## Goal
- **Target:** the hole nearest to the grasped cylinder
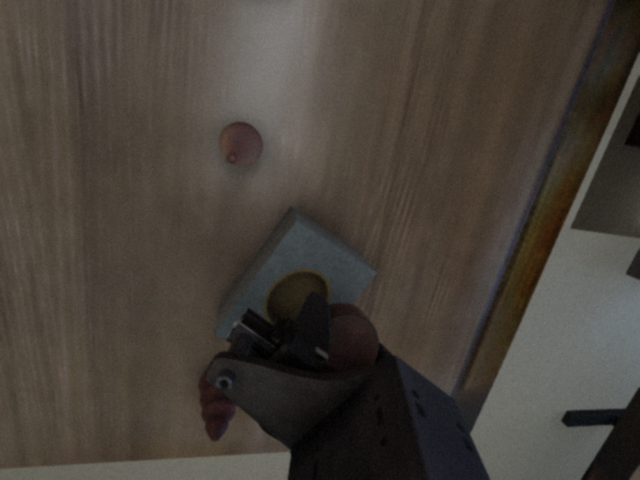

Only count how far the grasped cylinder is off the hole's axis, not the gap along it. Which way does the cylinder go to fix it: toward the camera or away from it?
Toward the camera, 5 mm.
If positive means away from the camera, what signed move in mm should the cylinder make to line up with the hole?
-5 mm
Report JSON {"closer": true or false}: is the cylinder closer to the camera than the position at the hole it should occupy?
{"closer": false}
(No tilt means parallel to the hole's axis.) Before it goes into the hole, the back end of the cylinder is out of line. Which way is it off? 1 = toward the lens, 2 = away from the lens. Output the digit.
1
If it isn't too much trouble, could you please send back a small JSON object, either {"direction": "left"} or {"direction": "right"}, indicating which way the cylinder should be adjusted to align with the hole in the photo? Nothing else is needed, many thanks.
{"direction": "left"}
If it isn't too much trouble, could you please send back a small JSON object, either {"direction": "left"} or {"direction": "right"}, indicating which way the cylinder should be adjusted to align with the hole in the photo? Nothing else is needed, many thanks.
{"direction": "left"}
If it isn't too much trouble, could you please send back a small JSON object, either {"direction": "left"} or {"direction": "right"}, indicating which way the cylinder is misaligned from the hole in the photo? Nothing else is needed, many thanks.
{"direction": "right"}
